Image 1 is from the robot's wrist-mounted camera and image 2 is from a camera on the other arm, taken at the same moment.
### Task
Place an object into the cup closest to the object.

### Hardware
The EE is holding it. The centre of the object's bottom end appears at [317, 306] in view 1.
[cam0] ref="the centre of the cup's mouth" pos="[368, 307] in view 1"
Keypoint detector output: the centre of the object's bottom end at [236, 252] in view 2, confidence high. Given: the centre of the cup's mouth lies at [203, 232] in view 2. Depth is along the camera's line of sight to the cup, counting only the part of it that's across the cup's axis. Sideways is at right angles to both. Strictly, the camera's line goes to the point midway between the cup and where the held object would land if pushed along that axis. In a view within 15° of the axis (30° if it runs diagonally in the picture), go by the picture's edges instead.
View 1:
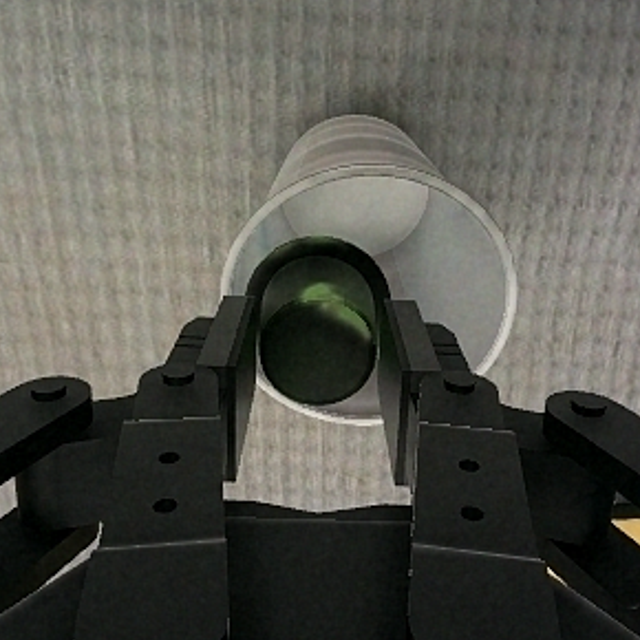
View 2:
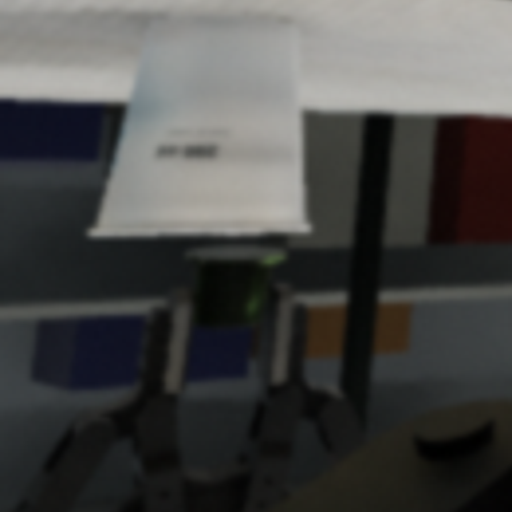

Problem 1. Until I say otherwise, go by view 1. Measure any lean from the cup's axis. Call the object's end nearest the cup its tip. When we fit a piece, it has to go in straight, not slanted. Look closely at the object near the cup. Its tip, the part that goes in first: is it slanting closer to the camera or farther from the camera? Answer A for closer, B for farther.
B

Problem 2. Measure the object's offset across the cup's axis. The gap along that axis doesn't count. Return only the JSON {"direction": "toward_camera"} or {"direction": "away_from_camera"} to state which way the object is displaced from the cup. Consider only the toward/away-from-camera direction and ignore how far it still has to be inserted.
{"direction": "toward_camera"}

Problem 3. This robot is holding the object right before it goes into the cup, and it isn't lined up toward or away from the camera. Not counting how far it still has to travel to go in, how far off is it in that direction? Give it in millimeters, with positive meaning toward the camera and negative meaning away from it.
+6.1 mm
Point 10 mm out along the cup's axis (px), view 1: [370, 328]
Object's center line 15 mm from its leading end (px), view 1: [317, 329]
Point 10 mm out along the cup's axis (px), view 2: [200, 257]
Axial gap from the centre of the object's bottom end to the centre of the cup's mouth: 8.4 mm
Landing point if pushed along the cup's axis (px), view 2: [238, 231]
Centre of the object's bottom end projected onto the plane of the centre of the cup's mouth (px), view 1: [317, 289]
